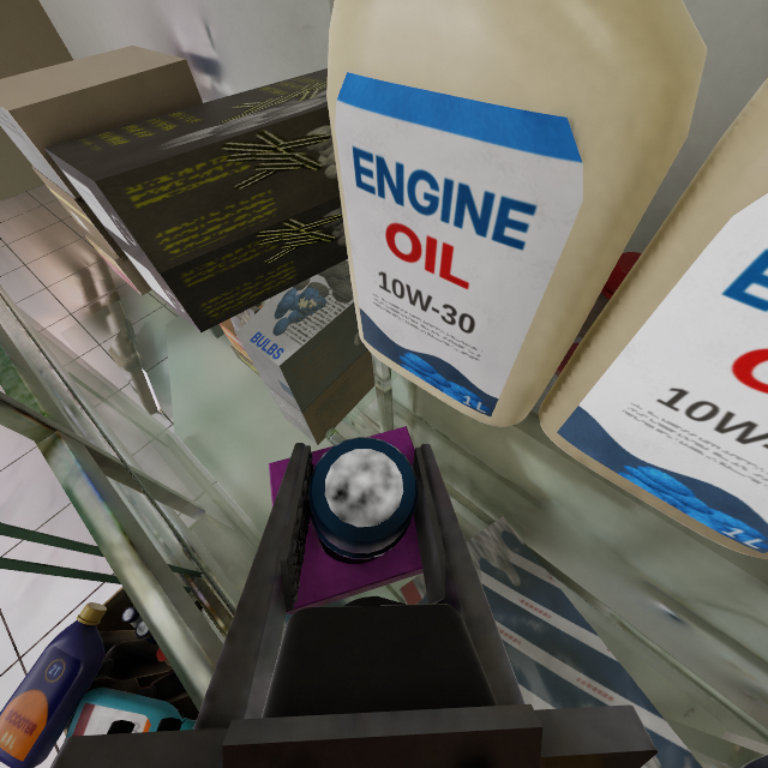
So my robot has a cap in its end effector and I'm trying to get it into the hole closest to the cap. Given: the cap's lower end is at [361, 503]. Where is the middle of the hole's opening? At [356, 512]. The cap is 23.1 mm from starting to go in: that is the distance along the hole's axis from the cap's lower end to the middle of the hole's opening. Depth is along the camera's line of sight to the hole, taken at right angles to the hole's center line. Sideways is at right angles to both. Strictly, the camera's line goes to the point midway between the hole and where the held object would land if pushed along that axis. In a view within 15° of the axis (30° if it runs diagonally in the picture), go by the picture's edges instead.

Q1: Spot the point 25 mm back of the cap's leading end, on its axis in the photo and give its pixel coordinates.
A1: [364, 485]

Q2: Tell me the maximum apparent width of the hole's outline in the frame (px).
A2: 98 px

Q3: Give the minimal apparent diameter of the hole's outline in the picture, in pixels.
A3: 91 px

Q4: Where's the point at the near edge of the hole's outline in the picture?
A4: [374, 559]

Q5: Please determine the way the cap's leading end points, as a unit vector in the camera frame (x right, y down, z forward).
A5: [-0.09, 0.54, 0.83]

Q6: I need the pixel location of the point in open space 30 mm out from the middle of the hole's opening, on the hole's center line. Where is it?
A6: [348, 492]

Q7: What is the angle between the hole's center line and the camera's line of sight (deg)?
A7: 16 degrees

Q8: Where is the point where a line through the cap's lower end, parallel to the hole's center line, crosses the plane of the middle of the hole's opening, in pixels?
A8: [366, 517]

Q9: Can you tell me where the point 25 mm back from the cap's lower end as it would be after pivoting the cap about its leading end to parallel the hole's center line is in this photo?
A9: [355, 483]

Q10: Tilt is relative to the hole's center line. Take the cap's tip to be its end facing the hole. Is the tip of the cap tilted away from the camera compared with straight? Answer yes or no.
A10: yes

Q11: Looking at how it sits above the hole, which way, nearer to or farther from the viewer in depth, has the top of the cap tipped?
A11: Toward the viewer

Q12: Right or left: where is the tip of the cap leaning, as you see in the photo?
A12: left

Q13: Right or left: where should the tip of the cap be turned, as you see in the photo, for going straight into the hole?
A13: right

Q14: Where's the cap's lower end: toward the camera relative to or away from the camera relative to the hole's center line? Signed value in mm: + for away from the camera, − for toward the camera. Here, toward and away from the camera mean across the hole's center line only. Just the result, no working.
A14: -4
